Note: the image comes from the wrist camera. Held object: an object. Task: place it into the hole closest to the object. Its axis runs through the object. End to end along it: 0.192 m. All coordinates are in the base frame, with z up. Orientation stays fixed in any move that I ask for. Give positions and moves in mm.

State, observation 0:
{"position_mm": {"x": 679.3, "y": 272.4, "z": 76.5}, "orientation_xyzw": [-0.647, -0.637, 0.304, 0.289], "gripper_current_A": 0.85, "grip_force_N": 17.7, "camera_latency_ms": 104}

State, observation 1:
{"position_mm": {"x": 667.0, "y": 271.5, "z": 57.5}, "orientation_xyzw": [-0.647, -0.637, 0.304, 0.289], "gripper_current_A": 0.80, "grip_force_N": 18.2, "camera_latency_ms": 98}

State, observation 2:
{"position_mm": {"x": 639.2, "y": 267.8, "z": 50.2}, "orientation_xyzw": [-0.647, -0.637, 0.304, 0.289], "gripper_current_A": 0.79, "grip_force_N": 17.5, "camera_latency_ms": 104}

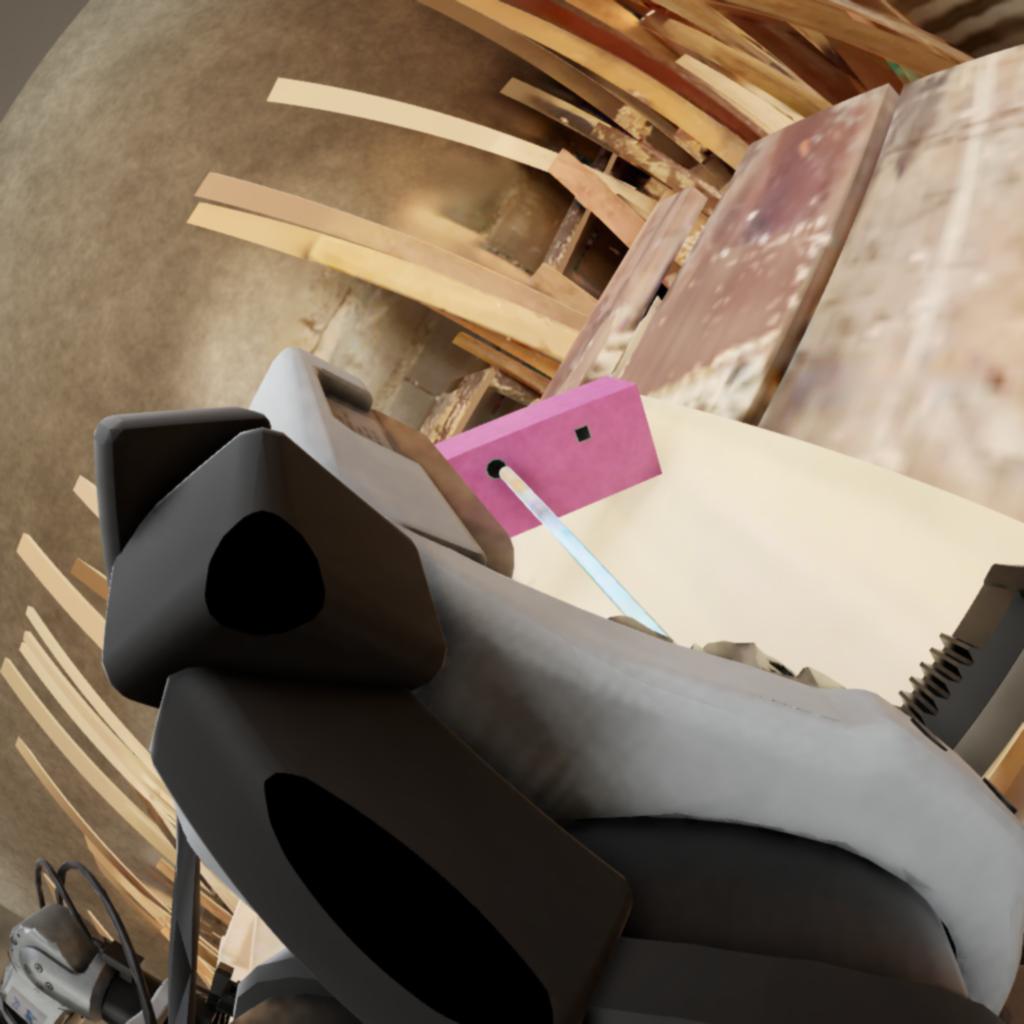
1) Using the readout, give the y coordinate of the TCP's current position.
267.8
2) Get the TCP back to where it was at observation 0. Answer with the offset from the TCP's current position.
{"x": 40.1, "y": 4.6, "z": 26.3}
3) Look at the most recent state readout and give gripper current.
0.79 A
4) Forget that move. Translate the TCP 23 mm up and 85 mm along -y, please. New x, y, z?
{"x": 639.2, "y": 182.8, "z": 73.2}
